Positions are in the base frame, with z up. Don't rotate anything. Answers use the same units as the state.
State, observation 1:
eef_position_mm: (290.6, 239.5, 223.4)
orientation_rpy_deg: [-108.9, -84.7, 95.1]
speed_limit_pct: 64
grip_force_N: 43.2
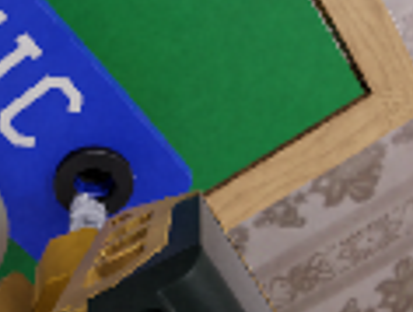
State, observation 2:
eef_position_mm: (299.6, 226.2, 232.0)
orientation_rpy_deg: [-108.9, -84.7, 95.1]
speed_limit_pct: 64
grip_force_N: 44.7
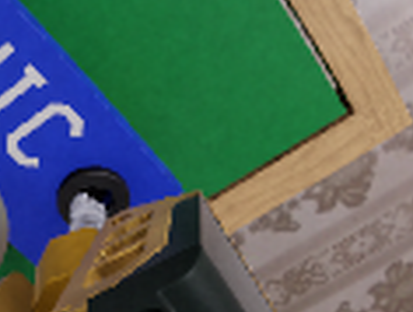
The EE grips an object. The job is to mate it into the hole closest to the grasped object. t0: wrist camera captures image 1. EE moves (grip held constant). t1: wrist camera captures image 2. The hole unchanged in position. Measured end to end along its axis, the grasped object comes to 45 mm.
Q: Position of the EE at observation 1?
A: (290.6, 239.5, 223.4)

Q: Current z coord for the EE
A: 232.0

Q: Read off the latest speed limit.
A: 64%
